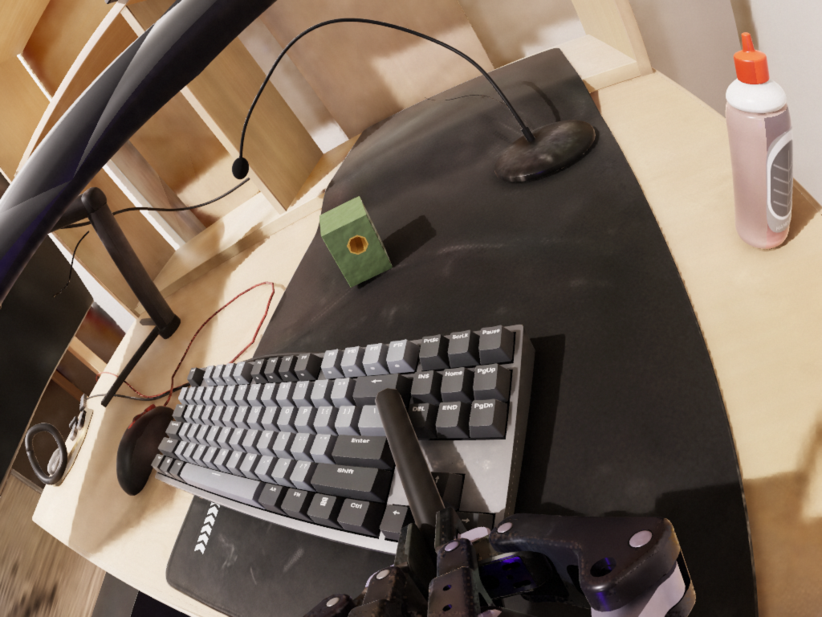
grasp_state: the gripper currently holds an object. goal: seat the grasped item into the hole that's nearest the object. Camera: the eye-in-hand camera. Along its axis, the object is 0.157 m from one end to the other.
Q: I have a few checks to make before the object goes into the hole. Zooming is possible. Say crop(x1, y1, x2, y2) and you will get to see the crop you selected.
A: crop(200, 130, 580, 510)
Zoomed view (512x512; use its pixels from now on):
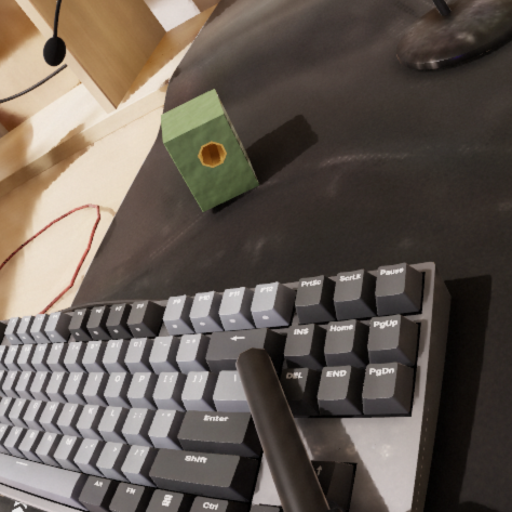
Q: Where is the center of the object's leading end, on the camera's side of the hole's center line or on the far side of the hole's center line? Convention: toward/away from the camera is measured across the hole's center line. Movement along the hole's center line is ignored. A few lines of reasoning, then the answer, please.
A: Leading end at (251, 358), hole at (212, 154)
Gap along the axis ≈ 185.6 mm
Pushed straight in, it lands at (203, 162)
Its miss has a component of 5.8 px away from the camera
Scale that way ≈ 1.31 px/mm
Offset = 5.8 / 1.31 = 4.4 mm
Answer: far side
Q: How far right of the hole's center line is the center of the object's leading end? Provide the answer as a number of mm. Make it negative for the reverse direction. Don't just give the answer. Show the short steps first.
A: Leading end at (251, 358), hole at (212, 154)
Gap along the axis ≈ 185.6 mm
Pushed straight in, it lands at (203, 162)
Its miss has a component of 10.6 px left
Scale that way ≈ 1.46 px/mm
Offset = 10.6 / 1.46 = 7.3 mm
Answer: -7.3
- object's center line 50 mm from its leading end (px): (285, 453)
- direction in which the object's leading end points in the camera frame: [-0.28, -0.54, 0.79]
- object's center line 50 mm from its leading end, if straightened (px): (278, 455)
